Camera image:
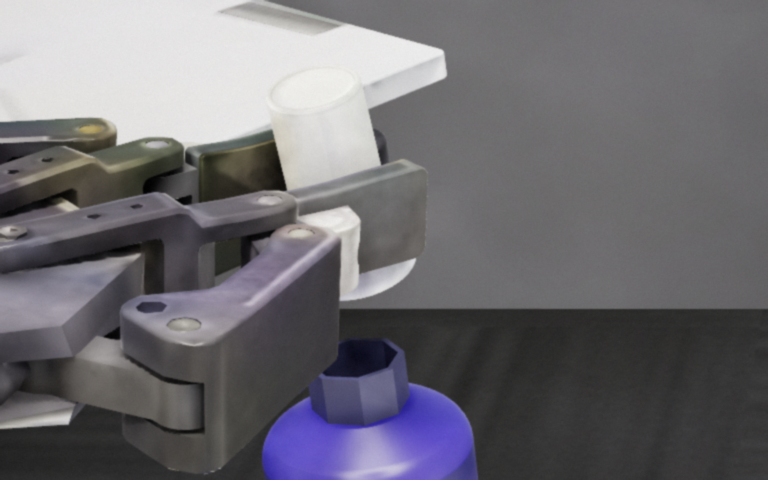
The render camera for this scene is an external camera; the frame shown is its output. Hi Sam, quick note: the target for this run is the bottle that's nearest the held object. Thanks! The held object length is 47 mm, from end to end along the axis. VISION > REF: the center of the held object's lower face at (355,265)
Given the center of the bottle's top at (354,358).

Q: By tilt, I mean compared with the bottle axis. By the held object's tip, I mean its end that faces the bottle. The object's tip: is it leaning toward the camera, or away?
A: away

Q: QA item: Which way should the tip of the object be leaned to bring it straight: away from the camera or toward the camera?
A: The tip should be leaned 8° toward the camera.

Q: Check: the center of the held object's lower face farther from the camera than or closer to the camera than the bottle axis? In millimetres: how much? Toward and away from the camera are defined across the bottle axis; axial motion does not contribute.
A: 1.3 mm closer

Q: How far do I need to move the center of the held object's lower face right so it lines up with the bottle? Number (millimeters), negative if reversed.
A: -3.0

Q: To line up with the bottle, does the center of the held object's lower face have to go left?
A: yes

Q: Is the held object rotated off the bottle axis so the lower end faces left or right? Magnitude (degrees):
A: 5° right

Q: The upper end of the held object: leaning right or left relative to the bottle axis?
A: left

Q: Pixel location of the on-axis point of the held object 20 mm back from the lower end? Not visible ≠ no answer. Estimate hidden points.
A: (338,192)

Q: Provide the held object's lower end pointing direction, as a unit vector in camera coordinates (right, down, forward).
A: [0.19, 0.83, 0.52]

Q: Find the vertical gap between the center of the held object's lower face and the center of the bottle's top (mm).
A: 24.0

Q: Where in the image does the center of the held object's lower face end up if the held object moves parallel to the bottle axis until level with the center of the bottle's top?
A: (367,359)
